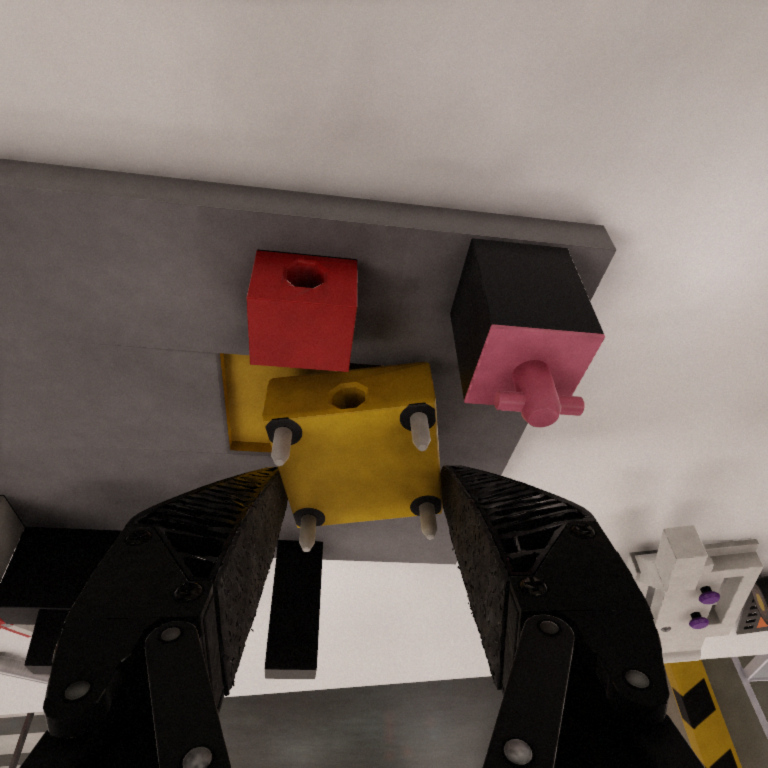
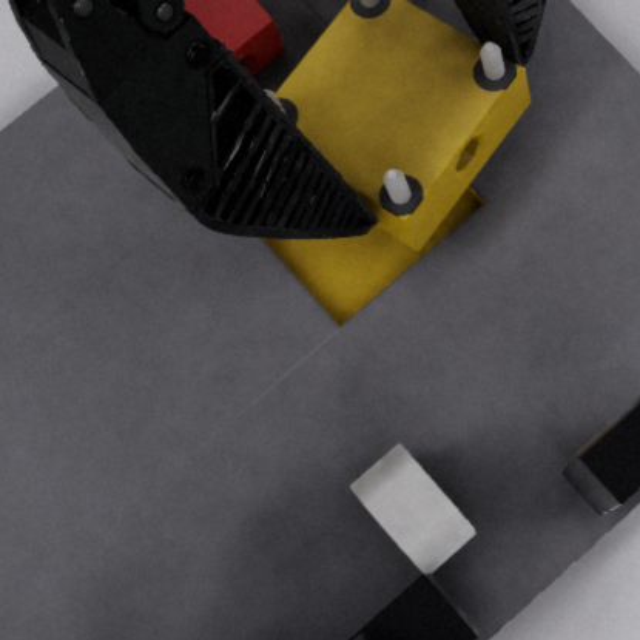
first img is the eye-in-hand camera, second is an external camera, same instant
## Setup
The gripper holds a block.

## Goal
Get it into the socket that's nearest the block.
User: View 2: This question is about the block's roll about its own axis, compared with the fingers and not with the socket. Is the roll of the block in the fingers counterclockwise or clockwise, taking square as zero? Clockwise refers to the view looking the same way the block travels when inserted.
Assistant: counterclockwise
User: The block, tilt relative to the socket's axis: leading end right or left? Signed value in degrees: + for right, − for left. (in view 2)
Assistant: +4.3
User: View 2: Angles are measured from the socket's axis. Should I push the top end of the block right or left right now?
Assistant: Right
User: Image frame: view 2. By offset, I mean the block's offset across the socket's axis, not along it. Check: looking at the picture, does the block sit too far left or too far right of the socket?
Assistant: Too far right
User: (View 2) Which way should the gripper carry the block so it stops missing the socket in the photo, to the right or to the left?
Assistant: It should carry it to the left.
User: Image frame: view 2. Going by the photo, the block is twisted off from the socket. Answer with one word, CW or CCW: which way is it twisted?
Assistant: CCW
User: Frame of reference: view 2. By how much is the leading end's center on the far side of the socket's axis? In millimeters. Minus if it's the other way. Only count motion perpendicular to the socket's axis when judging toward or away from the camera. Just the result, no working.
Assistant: +10
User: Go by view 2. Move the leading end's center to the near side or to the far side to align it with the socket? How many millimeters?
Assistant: 10 mm to the near side
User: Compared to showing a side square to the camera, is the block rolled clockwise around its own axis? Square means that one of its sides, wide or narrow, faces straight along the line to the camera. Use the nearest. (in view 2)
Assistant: no
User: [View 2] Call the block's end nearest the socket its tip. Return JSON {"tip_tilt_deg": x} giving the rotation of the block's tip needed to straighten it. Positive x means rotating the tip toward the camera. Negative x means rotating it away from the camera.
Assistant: {"tip_tilt_deg": -8.4}
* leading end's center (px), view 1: x=359, y=426
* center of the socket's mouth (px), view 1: x=300, y=413
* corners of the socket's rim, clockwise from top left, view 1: x=216, y=353, x=386, y=366, x=367, y=461, x=227, y=453
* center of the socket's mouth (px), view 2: x=350, y=193
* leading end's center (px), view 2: x=400, y=132
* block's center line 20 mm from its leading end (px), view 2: x=384, y=92
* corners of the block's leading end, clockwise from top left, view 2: x=382, y=18, x=531, y=105, x=419, y=254, x=271, y=158
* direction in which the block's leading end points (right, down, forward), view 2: [0.12, 0.30, 0.95]
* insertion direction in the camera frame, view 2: [0.01, 0.19, 0.98]
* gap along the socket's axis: 5 mm
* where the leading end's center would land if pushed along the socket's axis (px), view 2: x=402, y=139
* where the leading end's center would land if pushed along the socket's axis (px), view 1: x=359, y=413
